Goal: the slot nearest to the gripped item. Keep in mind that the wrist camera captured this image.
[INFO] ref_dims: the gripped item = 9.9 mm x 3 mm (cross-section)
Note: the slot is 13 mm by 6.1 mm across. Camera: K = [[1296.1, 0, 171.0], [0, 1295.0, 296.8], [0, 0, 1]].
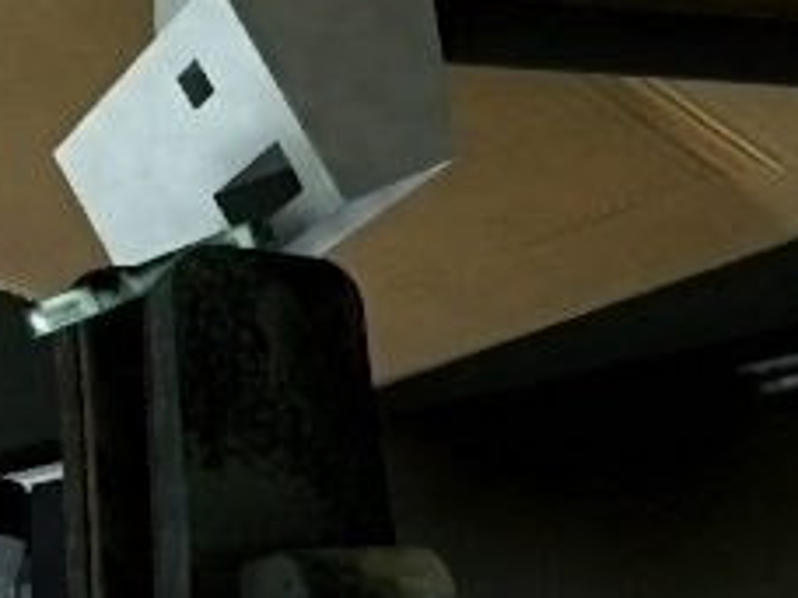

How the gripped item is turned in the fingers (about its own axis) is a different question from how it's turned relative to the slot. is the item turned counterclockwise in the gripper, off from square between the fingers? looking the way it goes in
no

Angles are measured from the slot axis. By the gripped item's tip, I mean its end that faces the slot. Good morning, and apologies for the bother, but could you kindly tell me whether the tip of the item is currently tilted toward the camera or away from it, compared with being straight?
Toward

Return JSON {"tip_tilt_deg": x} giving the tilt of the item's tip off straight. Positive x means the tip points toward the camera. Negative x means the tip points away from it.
{"tip_tilt_deg": 6}

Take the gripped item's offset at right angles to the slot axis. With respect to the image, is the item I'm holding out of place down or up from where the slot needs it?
down

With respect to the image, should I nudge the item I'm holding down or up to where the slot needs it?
up

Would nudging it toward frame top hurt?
No

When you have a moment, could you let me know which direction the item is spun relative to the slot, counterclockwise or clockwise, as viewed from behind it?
Clockwise
